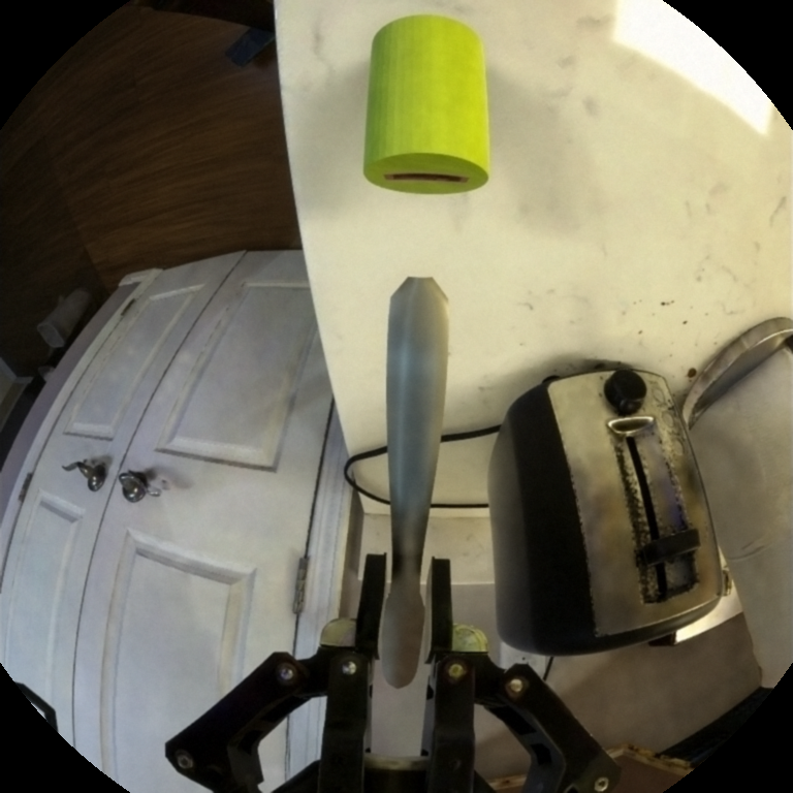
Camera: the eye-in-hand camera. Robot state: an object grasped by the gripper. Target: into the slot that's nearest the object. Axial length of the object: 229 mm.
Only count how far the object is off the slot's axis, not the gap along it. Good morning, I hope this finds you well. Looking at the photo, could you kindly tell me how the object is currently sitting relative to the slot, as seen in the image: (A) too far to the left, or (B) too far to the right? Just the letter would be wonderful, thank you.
A
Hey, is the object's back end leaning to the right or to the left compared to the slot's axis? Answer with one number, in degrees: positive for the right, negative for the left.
0
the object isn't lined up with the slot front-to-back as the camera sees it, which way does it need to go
forward, toward the camera
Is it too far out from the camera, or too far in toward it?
Too far out from the camera, 2 mm.
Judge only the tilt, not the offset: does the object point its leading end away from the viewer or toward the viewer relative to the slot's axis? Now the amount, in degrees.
1 degree away
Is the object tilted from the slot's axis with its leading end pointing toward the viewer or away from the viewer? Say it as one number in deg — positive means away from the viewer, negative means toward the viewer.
1
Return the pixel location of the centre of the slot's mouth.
(426, 176)
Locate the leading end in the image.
(420, 276)
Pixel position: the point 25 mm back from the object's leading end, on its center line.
(417, 365)
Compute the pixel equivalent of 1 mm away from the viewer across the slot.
1.2
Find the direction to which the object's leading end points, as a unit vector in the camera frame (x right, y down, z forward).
[0.02, -0.96, -0.29]
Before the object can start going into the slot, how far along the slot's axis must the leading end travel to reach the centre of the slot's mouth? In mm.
29 mm
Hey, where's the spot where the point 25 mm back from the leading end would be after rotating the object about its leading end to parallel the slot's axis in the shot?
(416, 364)
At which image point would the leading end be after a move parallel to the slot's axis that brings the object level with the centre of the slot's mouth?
(423, 179)
